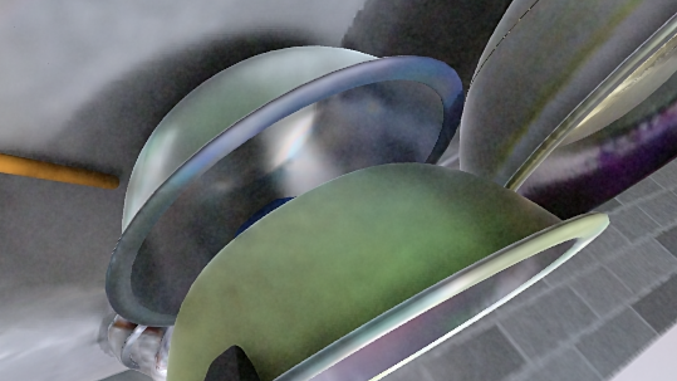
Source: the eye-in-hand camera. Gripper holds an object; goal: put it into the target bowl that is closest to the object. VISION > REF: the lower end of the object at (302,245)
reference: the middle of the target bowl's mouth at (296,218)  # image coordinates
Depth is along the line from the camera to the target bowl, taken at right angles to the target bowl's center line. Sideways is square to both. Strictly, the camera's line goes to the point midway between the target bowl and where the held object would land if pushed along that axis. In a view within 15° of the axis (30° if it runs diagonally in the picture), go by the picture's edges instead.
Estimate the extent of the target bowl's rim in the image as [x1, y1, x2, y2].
[129, 80, 448, 317]

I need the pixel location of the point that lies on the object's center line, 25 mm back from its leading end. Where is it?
(338,301)

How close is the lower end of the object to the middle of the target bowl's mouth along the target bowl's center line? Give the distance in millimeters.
15.0 mm

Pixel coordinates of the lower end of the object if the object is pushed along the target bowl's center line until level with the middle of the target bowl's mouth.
(283,215)

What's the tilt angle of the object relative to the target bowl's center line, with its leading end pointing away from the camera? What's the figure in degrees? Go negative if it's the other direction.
-1

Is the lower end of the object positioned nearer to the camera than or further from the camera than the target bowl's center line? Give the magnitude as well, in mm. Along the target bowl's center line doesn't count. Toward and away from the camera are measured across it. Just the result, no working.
10.3 mm nearer

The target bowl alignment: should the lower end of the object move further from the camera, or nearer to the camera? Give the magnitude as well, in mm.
10.3 mm further

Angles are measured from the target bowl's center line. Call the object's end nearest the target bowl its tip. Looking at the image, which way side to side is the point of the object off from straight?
Right

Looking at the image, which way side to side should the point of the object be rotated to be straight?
Left
